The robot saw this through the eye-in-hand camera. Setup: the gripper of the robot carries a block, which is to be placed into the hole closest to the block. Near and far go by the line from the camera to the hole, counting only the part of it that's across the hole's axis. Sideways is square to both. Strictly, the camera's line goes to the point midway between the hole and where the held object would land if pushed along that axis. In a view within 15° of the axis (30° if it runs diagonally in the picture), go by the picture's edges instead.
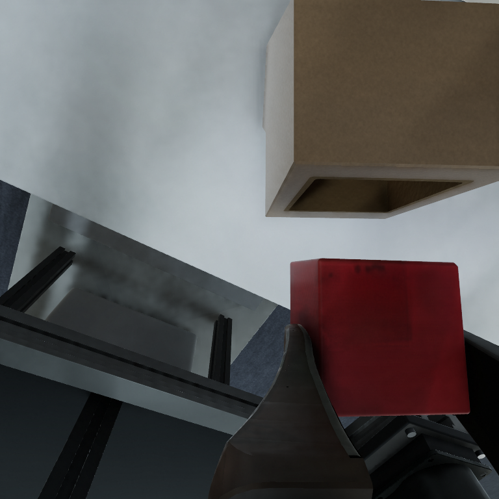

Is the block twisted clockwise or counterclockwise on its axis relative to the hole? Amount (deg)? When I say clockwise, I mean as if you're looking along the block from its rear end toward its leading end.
1° clockwise
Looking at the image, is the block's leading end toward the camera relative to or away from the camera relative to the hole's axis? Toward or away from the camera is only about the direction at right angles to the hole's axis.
toward
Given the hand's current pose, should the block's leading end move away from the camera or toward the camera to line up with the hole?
away
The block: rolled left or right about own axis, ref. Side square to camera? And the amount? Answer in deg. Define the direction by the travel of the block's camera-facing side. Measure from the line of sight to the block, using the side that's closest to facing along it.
24° right
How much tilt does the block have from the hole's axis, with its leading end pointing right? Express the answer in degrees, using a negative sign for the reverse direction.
0
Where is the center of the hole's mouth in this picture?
(359, 199)
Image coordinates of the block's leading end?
(359, 260)
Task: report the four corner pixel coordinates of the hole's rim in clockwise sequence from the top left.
(315, 178), (466, 182), (386, 212), (288, 210)
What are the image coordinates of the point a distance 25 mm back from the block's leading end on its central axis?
(361, 321)
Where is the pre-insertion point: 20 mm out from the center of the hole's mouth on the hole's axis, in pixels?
(359, 244)
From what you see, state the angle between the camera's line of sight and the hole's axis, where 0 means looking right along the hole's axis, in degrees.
77
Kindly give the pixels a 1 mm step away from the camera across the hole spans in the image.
0.5
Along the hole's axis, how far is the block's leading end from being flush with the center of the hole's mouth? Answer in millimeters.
27 mm
